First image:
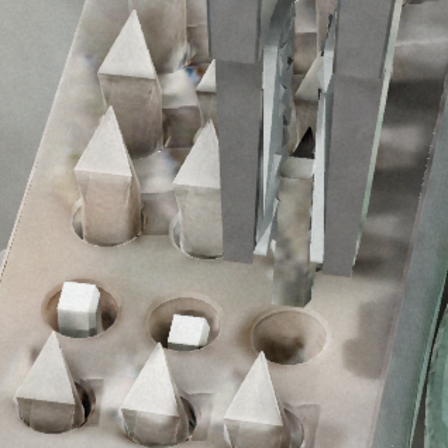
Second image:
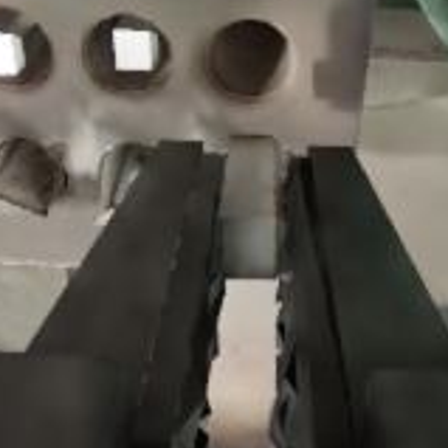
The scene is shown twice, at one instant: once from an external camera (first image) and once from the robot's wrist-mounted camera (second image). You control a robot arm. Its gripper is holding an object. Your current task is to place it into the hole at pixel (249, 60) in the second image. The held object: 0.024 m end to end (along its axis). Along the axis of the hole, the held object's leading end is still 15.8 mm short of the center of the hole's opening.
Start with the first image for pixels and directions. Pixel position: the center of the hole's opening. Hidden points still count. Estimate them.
(289, 334)

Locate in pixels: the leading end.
(293, 295)

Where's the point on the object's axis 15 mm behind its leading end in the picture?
(298, 215)

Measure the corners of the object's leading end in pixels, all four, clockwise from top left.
(276, 282), (314, 286), (309, 308), (271, 304)

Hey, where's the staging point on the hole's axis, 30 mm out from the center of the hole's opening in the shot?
(288, 204)

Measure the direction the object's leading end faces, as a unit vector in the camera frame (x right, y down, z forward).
[0.01, 0.82, 0.57]

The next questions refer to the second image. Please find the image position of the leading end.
(255, 158)

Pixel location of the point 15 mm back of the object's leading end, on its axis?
(253, 209)

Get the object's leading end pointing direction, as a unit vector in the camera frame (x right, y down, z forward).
[0.02, -0.26, 0.97]

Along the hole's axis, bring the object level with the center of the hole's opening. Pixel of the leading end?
(260, 98)

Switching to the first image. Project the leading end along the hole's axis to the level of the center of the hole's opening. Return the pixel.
(293, 362)

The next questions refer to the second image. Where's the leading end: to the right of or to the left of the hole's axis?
right

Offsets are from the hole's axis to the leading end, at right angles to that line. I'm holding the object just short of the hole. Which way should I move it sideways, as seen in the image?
Left.

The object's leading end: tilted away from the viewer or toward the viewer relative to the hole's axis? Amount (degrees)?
away, 13 degrees

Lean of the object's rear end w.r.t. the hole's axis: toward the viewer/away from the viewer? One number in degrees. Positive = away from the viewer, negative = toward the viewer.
-13

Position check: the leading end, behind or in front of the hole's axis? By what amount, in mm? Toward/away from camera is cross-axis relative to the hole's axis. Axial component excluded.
behind, 6 mm

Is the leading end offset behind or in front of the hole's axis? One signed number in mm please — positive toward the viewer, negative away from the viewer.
-6

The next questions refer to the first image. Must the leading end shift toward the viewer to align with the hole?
no

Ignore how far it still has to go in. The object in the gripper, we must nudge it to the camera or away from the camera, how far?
Away from the camera, 6 mm.

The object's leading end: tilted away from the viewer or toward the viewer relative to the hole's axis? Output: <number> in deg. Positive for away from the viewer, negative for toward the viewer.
-12

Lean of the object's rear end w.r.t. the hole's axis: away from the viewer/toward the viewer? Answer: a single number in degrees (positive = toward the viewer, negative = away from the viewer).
-12
